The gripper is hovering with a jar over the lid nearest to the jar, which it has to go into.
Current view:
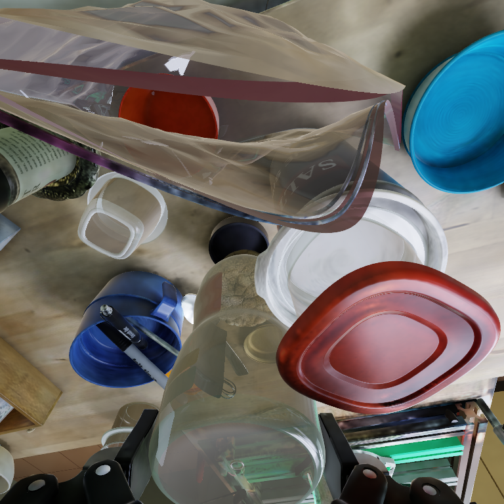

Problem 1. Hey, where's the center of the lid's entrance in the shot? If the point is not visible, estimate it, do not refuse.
[239, 250]

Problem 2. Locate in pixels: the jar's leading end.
[245, 274]

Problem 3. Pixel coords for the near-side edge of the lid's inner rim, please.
[240, 224]

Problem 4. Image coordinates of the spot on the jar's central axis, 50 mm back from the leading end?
[244, 301]

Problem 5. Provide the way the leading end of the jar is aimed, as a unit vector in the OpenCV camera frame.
[0.00, -0.39, 0.92]

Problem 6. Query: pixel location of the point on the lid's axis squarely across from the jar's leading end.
[238, 259]

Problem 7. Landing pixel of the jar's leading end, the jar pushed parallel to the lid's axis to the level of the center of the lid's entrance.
[245, 265]

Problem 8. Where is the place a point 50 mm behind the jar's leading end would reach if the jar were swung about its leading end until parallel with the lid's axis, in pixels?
[244, 308]

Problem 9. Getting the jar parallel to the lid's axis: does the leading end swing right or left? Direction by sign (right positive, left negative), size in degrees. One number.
-0.3

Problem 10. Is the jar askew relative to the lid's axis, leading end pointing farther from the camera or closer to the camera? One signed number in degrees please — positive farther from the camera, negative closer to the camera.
8.9

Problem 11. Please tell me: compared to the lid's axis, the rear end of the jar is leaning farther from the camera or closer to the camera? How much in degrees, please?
closer, 8.9 deg

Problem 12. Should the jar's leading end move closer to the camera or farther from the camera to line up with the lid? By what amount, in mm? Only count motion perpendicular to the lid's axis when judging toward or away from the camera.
closer, 18.9 mm

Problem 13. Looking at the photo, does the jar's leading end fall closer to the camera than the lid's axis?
no
